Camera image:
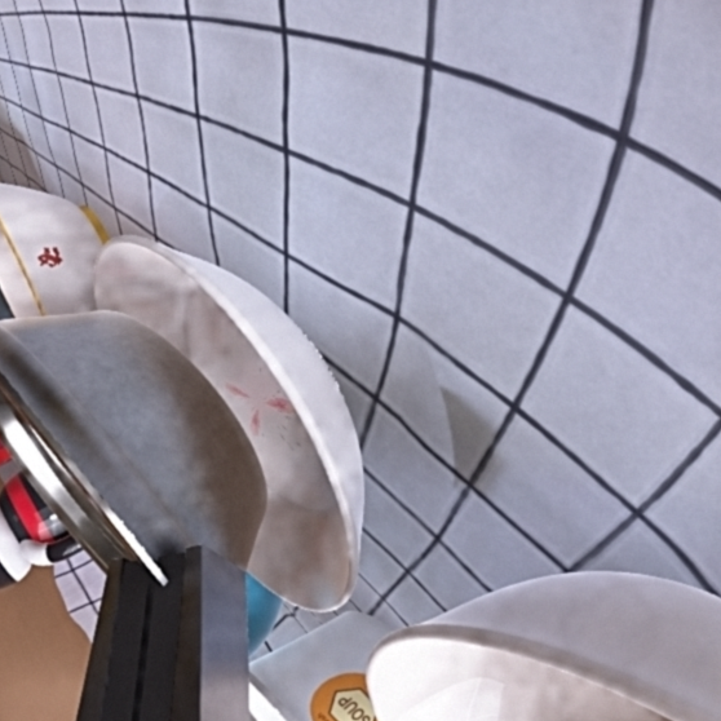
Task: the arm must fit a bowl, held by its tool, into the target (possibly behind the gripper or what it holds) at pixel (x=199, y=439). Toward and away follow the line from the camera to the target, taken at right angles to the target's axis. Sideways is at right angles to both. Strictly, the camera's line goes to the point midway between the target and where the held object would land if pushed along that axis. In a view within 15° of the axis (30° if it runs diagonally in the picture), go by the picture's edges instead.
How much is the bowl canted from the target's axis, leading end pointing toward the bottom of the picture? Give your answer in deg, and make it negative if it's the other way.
-8
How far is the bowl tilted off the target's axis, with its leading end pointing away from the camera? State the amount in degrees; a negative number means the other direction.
4
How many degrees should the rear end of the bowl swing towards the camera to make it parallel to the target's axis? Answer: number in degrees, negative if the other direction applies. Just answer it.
-4
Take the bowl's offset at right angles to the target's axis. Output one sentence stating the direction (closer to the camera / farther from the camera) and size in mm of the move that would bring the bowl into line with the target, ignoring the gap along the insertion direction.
Move it 24 mm farther from the camera.
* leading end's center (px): (173, 419)
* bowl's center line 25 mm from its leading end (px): (124, 458)
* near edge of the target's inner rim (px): (286, 395)
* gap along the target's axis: 12 mm
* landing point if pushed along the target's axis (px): (198, 404)
